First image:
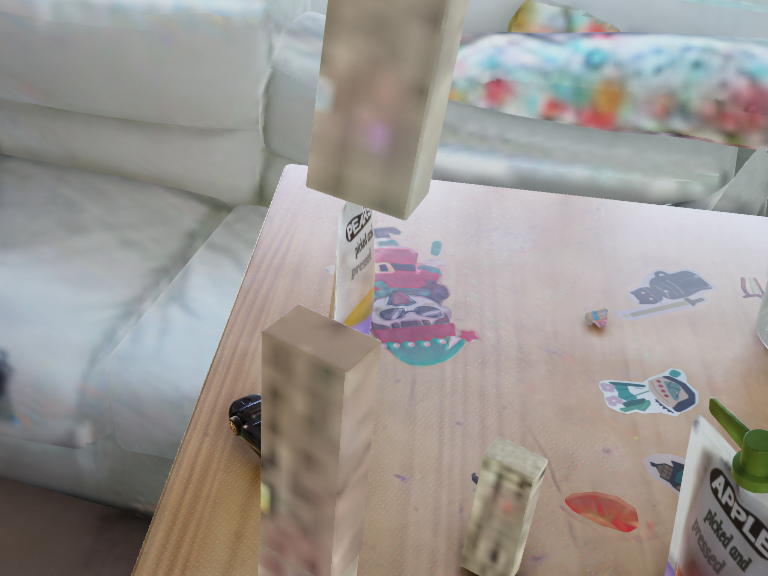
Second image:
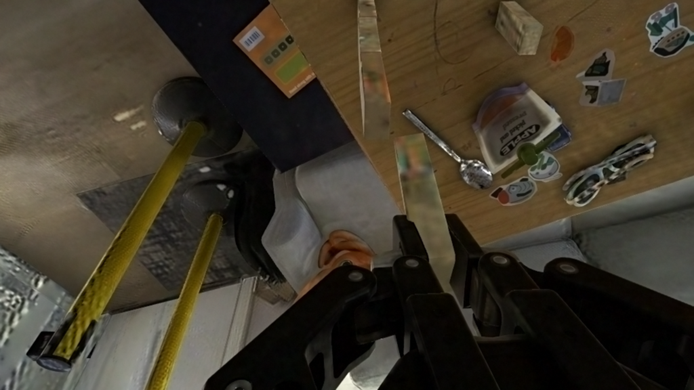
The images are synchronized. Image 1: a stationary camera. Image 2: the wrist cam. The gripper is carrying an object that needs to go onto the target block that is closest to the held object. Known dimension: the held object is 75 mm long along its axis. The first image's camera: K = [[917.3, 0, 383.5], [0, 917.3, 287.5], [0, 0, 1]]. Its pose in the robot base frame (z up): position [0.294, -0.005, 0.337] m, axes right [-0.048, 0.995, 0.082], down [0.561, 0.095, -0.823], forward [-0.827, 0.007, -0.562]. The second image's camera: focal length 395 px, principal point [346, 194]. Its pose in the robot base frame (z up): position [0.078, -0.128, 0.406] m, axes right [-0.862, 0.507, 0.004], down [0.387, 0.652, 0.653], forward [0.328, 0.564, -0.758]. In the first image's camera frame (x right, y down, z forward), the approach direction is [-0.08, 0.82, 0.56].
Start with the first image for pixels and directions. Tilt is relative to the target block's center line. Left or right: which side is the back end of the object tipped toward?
Right
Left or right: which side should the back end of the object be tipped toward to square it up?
Left
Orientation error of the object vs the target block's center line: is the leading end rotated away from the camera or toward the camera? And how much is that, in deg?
away, 1 deg
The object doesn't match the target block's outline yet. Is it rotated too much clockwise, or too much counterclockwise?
It's rotated too much counterclockwise.
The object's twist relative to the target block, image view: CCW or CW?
CCW
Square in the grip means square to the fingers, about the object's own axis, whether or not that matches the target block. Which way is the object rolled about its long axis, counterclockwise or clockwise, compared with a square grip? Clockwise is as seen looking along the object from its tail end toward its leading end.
counterclockwise
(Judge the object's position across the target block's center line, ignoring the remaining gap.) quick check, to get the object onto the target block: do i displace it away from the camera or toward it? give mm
toward the camera, 13 mm
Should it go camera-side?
Yes.
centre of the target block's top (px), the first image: [321, 335]
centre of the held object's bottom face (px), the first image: [367, 191]
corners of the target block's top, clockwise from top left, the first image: [259, 330], [298, 301], [383, 340], [347, 373]
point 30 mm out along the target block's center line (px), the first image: [327, 226]
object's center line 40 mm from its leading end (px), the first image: [394, 21]
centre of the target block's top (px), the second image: [377, 121]
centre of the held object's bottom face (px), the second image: [410, 153]
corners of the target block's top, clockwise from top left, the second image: [364, 102], [391, 101], [389, 139], [363, 140]
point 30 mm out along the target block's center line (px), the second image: [380, 151]
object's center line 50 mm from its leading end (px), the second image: [426, 226]
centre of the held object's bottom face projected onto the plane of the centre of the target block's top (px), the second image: [403, 121]
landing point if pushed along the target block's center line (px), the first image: [358, 306]
